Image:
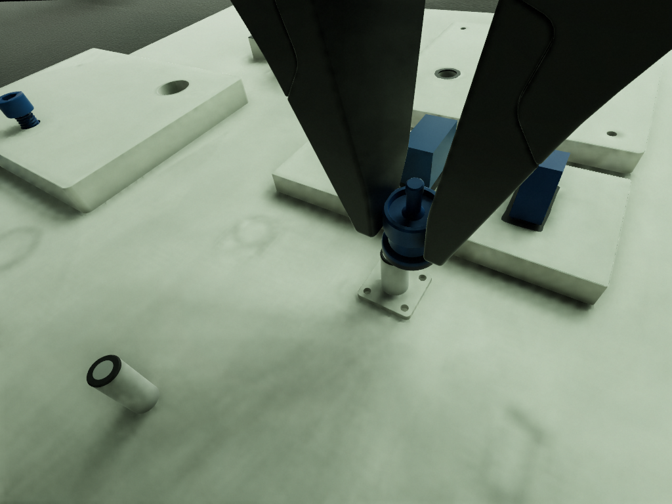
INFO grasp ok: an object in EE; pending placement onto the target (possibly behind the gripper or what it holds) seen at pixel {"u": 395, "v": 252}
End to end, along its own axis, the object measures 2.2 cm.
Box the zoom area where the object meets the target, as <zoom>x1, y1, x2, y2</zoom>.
<zoom>330, 110, 550, 330</zoom>
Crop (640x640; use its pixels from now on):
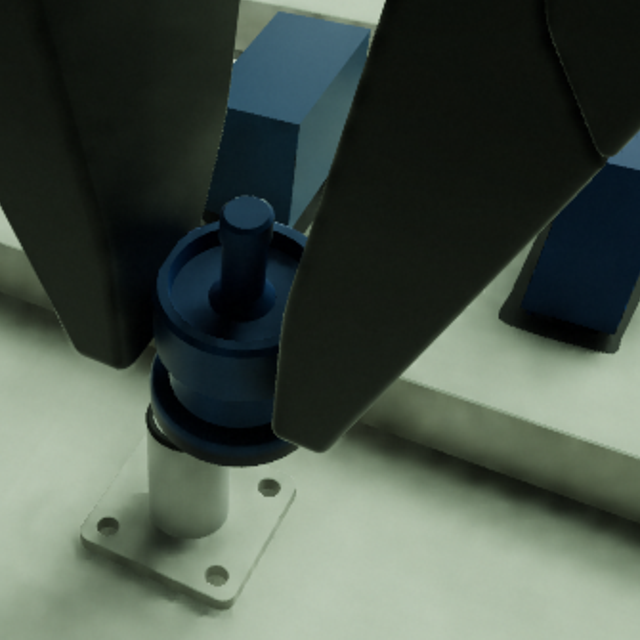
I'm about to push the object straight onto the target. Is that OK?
Not yet. Swing the object's back end 8 degrees away from the viewer, pivoting on its leading end. Shift the object 4.0 mm to the left and 5.2 mm away from the viewer. Then slide it straight on.
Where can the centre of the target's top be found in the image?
(190, 414)
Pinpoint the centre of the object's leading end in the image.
(236, 396)
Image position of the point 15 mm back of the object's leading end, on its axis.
(242, 281)
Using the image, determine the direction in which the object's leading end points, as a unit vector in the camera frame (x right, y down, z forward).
[0.14, 0.55, 0.83]
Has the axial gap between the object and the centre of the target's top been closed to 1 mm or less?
no
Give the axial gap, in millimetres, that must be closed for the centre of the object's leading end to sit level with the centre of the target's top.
8.6 mm
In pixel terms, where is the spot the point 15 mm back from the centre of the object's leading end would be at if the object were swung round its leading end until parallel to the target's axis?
(245, 261)
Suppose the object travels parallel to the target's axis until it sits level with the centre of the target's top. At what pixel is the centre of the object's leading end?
(232, 459)
